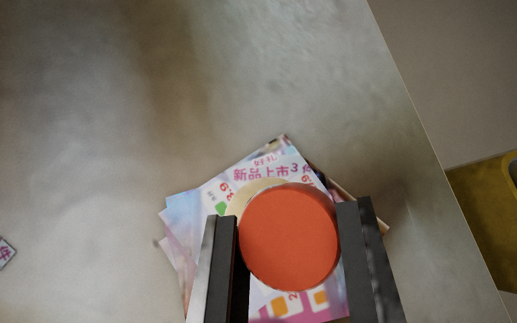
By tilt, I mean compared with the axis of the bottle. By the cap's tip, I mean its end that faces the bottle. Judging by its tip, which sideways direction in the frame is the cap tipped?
Right
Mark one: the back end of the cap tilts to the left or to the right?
left
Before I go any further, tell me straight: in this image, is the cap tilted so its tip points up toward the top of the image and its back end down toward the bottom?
Yes
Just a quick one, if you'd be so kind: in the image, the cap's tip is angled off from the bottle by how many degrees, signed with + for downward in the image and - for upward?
-12.6°
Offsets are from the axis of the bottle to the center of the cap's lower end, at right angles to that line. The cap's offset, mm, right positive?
4.2 mm
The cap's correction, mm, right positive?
-4.2 mm
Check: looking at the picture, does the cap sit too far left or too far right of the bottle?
Too far right
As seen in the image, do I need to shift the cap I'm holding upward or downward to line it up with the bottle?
upward
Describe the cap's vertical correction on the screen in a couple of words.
Move it up
